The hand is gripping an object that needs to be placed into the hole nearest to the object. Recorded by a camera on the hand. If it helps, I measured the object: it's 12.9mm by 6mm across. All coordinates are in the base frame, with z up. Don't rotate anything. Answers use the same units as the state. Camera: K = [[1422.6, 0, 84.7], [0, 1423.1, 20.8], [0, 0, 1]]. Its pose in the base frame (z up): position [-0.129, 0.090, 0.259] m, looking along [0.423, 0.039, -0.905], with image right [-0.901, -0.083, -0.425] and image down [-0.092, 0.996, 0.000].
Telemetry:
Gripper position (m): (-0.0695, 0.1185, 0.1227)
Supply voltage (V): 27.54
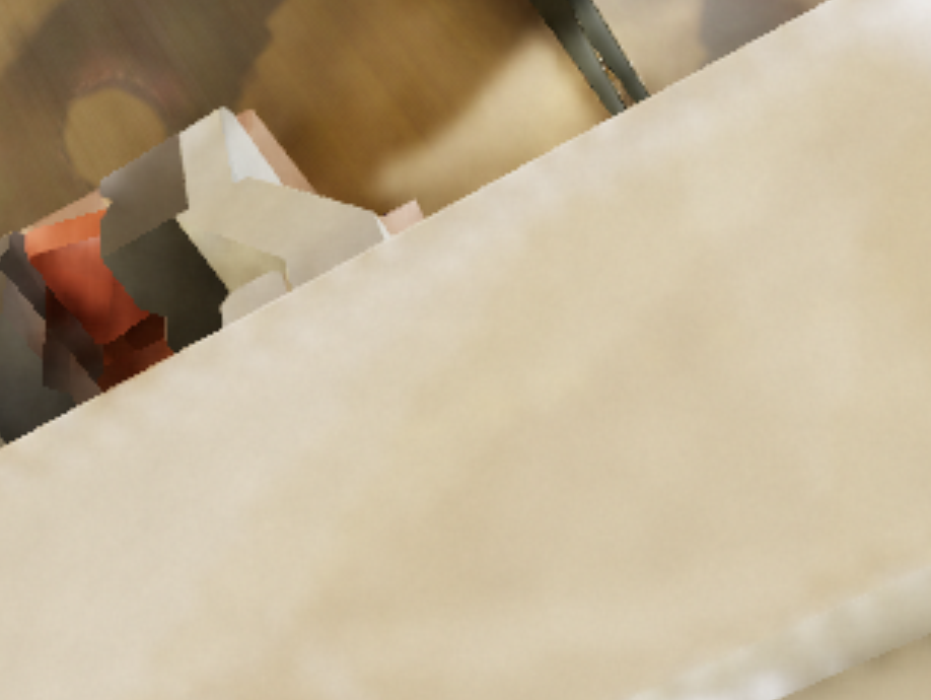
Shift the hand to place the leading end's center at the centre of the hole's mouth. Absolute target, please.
(-0.0683, 0.1209, 0.1189)
